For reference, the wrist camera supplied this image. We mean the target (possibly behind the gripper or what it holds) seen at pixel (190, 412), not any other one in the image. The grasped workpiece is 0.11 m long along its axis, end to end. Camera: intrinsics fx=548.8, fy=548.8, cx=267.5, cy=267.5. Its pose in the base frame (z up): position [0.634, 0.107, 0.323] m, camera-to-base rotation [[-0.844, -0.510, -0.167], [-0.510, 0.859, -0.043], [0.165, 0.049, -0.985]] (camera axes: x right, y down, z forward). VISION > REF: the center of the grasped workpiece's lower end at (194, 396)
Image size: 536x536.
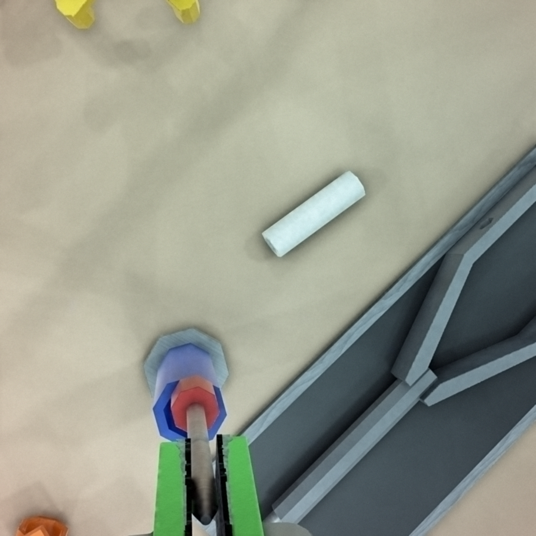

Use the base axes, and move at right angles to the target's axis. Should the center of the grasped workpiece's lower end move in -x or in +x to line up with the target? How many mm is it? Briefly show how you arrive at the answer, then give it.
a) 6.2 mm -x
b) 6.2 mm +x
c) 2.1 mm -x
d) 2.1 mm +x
Move right ≈ -2.3 mm, along [-0.81, -0.59, 0.00]
Move away from the camera ≈ 6.7 mm, along [-0.59, 0.81, 0.00]
x: -2.3 × -0.81 + 6.7 × -0.59 = -2.1 mm
=> c
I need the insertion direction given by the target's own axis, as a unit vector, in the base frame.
[0.00, 0.00, -1.00]
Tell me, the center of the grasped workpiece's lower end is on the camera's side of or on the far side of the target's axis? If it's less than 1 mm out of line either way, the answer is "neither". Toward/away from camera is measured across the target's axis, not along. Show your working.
Leading end at (194, 396), target at (190, 412)
Gap along the axis ≈ 0.3 mm
Pushed straight in, it lands at (194, 396)
Its miss has a component of 15.0 px towards the camera
Scale that way ≈ 2.25 px/mm
Offset = 15.0 / 2.25 = 6.7 mm
=> camera's side
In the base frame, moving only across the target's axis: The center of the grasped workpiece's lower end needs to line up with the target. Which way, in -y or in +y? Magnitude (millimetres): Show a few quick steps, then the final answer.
Move right ≈ -2.3 mm, along [-0.81, -0.59, 0.00]
Move away from the camera ≈ 6.7 mm, along [-0.59, 0.81, 0.00]
y: -2.3 × -0.59 + 6.7 × 0.81 = 6.8 mm
=> +y, 6.8 mm
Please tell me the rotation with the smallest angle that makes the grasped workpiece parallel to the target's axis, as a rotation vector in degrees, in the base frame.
[0, -1, 0]
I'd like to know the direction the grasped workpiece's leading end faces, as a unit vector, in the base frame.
[-0.01, 0.01, -1.00]
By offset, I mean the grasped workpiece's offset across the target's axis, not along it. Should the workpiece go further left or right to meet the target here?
left
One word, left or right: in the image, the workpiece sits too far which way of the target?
right
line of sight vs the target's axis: 17 degrees
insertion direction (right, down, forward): [-0.17, -0.05, 0.98]
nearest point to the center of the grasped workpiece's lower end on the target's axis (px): (190, 412)
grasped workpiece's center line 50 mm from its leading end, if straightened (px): (198, 437)
